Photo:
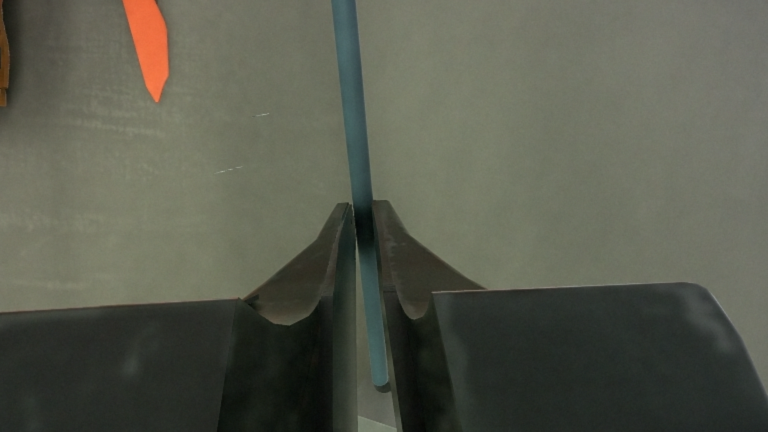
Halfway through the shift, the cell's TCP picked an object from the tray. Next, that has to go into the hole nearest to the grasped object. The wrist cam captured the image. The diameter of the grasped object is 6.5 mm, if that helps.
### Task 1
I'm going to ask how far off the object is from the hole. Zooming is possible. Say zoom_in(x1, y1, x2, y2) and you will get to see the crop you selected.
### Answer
zoom_in(320, 322, 430, 432)
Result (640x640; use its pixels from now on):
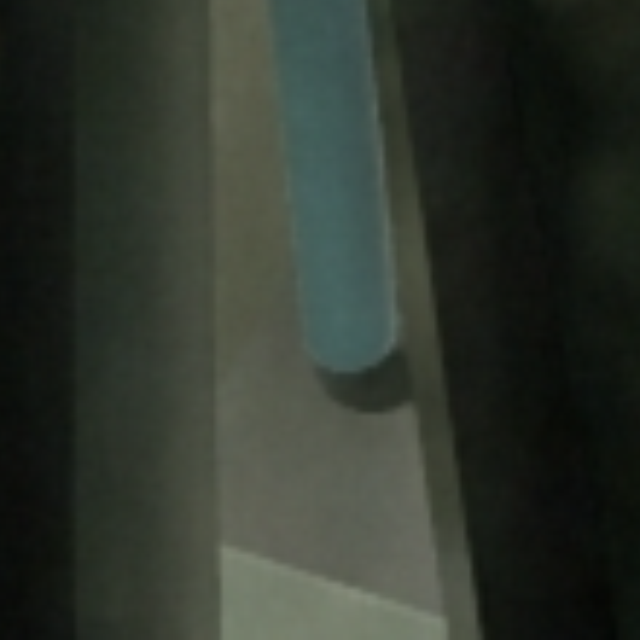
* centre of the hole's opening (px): (375, 359)
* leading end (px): (350, 337)
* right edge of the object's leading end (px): (396, 333)
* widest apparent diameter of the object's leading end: 92 px
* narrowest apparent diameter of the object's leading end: 82 px
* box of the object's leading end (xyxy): [304, 296, 396, 379]
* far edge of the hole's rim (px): (370, 307)
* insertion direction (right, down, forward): [0.05, 0.81, 0.58]
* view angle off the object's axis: 32°
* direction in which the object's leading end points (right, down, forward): [0.05, 0.77, 0.64]
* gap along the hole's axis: 6.1 mm
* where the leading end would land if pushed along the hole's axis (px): (354, 389)

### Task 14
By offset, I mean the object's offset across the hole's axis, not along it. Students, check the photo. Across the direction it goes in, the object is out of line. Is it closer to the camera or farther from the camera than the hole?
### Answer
Closer

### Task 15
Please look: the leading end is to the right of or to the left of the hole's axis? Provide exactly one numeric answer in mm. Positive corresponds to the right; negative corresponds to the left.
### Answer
-1.7

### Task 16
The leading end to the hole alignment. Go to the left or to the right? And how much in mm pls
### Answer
1.7 mm right

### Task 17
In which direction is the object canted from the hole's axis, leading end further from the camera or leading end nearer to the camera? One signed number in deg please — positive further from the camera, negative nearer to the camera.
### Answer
+4

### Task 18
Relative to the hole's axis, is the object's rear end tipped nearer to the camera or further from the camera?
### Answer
nearer
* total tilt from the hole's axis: 4°
